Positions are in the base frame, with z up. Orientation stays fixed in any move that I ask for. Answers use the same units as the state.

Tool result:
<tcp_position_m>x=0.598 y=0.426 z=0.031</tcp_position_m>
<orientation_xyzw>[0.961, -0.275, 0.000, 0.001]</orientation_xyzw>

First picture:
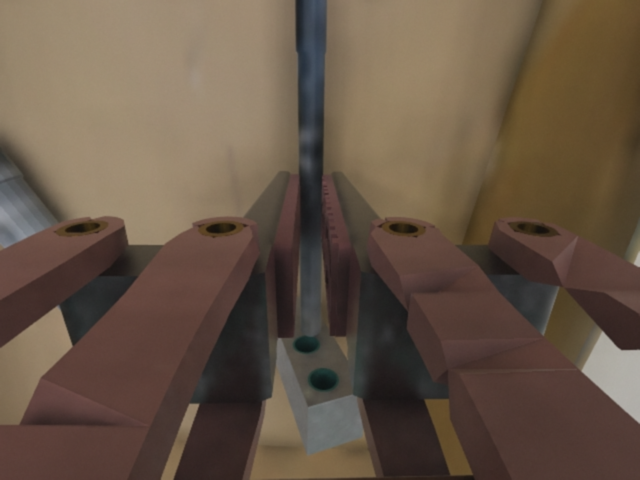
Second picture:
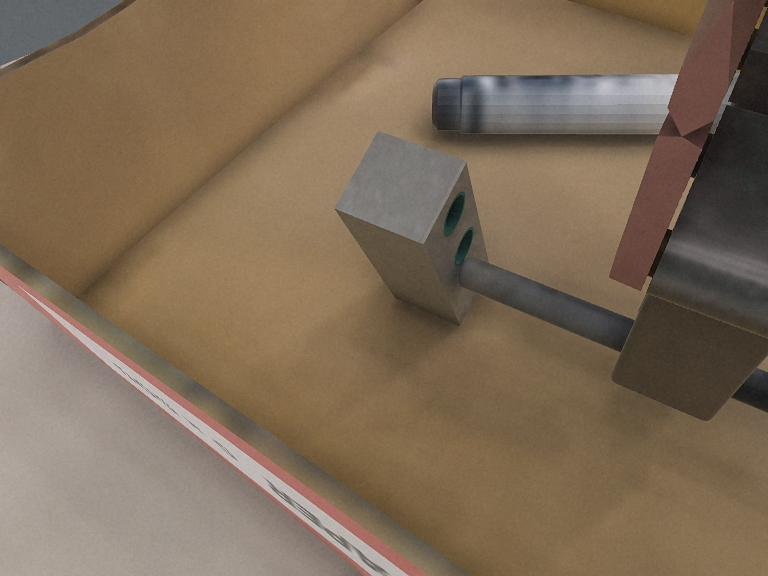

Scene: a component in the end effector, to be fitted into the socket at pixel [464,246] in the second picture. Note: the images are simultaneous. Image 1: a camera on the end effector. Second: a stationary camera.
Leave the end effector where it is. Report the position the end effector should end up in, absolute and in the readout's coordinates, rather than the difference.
x=0.598 y=0.426 z=0.031
